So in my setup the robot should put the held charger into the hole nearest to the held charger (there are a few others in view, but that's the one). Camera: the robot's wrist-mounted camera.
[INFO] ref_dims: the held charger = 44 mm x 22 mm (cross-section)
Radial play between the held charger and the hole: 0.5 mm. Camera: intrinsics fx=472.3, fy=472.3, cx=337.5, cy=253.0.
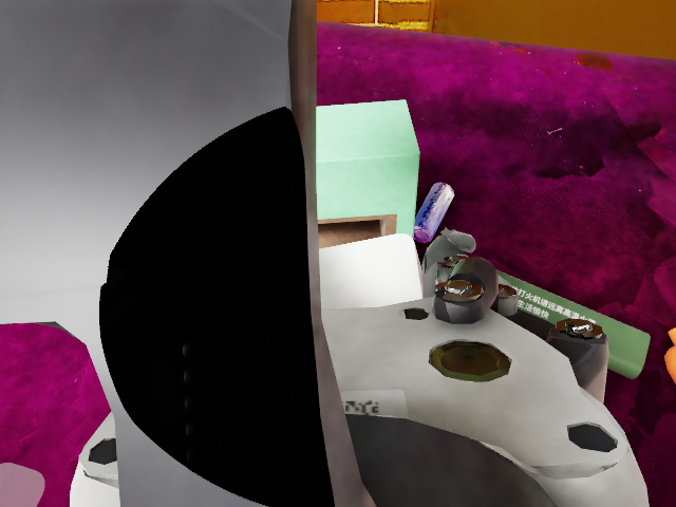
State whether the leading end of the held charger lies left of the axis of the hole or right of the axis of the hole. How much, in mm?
10.6 mm right

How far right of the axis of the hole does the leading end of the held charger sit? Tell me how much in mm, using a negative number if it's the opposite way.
10.6

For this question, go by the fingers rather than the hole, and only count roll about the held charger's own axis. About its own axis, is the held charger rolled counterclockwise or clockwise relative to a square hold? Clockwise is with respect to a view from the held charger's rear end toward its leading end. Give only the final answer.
counterclockwise

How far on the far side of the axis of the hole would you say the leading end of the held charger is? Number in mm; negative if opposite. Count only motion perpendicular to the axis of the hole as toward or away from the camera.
-14.1

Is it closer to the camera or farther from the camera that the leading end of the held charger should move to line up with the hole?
farther

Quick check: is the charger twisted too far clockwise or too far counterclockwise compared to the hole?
counterclockwise

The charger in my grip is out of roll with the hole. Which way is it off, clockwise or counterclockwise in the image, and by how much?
Counterclockwise, by 13°.

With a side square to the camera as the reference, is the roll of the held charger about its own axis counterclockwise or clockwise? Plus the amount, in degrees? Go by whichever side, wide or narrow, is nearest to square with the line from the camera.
11° counterclockwise

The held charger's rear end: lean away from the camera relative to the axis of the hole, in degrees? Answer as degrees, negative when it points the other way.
8

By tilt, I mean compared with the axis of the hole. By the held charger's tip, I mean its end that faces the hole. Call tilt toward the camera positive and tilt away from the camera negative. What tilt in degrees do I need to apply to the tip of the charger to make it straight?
-8°

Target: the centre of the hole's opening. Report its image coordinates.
(335, 241)

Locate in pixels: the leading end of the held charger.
(361, 256)

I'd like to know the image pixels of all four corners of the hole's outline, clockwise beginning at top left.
(282, 226), (385, 219), (384, 254), (289, 261)

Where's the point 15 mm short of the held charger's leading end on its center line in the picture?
(364, 289)

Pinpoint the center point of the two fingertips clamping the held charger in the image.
(357, 261)

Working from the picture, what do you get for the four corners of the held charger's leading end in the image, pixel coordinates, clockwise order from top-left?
(304, 251), (407, 230), (416, 262), (322, 279)

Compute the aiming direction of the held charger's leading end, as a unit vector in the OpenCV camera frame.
[-0.03, -0.82, 0.57]

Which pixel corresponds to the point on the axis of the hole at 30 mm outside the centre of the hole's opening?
(338, 292)

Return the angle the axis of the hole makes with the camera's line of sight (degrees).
45

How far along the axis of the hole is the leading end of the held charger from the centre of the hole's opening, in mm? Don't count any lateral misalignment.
23.9 mm

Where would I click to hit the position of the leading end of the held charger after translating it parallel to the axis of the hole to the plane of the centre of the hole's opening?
(357, 216)
